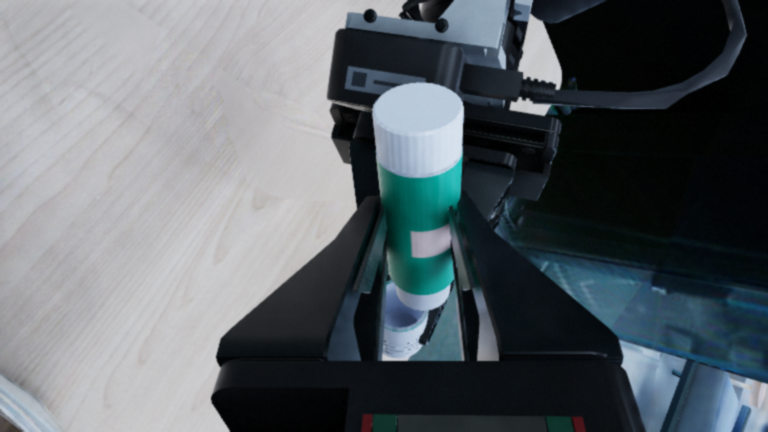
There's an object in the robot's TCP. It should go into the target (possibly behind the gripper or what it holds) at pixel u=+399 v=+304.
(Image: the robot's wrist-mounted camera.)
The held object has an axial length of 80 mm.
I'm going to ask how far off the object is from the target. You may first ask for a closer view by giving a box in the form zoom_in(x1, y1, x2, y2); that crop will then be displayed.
zoom_in(240, 140, 490, 390)
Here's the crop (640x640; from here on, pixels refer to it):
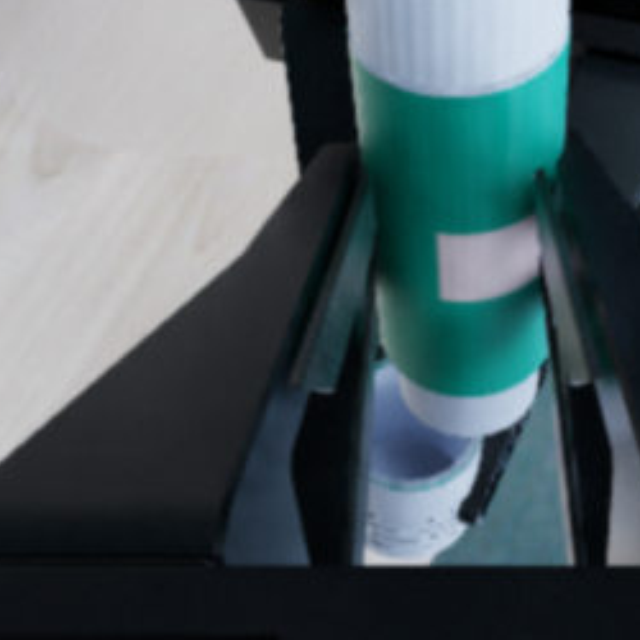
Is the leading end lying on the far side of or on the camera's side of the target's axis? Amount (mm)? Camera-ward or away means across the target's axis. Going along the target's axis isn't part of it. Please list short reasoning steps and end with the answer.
Leading end at [468, 378], target at [408, 420]
Gap along the axis ≈ 25.7 mm
Pushed straight in, it lands at [459, 458]
Its miss has a component of 33.5 px towards the camera
Scale that way ≈ 5.59 px/mm
Offset = 33.5 / 5.59 = 6.0 mm
Answer: camera's side, 6.0 mm
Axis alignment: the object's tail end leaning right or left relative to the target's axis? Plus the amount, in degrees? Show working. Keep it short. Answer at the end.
Leading end at [468, 378]
50 mm back along its center line: [461, 128]
If it were straight, that would be at [491, 160]
The difference has a component of 32.4 px left
At about 8.68 px/mm, that's 32.4 / 8.68 = 3.7 mm
Its tail end leans asin(3.7 / 50) = 4° that way, so its leading end points right
Answer: left, 4°
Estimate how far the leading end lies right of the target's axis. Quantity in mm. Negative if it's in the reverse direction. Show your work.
Leading end at [468, 378], target at [408, 420]
Gap along the axis ≈ 25.7 mm
Pushed straight in, it lands at [459, 458]
Its miss has a component of 54.3 px right
Scale that way ≈ 6.18 px/mm
Offset = 54.3 / 6.18 = 8.8 mm
Answer: 8.8
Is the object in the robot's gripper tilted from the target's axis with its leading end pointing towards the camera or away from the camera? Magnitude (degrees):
towards, 6°
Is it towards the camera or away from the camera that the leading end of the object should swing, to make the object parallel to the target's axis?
away
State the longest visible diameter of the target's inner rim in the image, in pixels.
131 px
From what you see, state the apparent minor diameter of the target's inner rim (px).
116 px
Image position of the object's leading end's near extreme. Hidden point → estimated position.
[464, 437]
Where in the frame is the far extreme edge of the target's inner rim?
[412, 363]
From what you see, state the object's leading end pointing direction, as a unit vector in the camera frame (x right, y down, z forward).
[0.07, 0.69, 0.72]
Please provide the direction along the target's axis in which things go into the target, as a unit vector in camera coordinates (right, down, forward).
[0.01, 0.61, 0.79]
